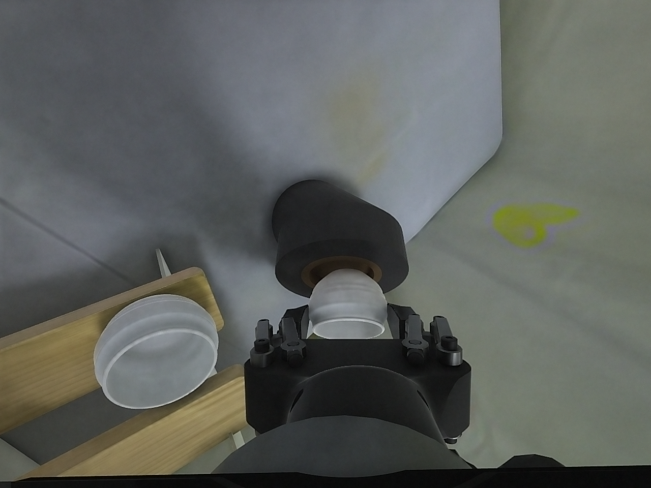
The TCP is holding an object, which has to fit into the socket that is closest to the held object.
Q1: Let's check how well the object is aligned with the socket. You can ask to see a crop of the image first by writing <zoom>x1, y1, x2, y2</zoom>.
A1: <zoom>250, 210, 400, 360</zoom>
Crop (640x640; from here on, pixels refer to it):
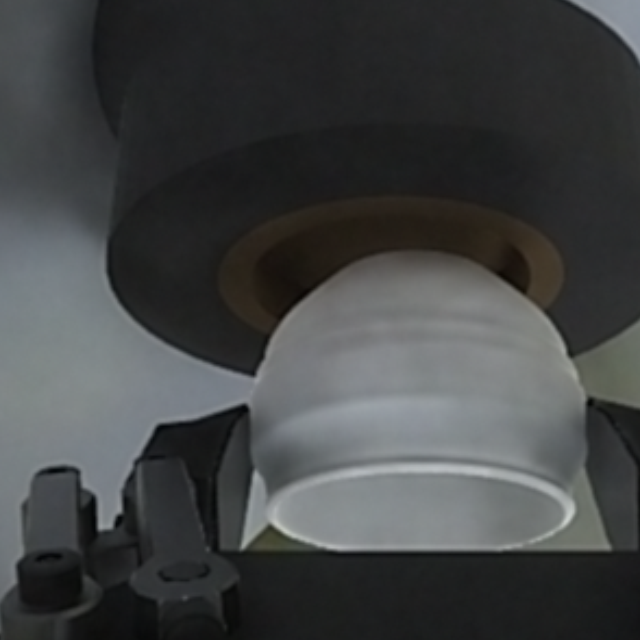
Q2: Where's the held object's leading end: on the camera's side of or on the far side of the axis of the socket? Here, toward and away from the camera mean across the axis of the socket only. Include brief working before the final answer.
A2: Leading end at (412, 286), socket at (389, 285)
Gap along the axis ≈ 4.0 mm
Pushed straight in, it lands at (411, 267)
Its miss has a component of 16.5 px towards the camera
Scale that way ≈ 2.35 px/mm
Offset = 16.5 / 2.35 = 7.0 mm
Answer: camera's side
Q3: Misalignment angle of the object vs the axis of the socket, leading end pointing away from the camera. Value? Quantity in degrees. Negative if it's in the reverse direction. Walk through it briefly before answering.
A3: Leading end at (412, 286)
30 mm back along its center line: (416, 435)
If it were straight, that would be at (418, 434)
The difference has a component of 0.7 px away from the camera
At about 1.99 px/mm, that's 0.7 / 1.99 = 0.4 mm
Its back end leans asin(0.4 / 30) = 1° that way, so its leading end points towards the camera
Answer: -1
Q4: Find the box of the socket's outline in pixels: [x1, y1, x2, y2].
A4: [250, 214, 531, 343]
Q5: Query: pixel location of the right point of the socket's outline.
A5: (531, 280)
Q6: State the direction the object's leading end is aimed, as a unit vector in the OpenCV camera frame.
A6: [0.02, -0.84, 0.54]
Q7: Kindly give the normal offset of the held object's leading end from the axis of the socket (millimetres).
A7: 8.3 mm
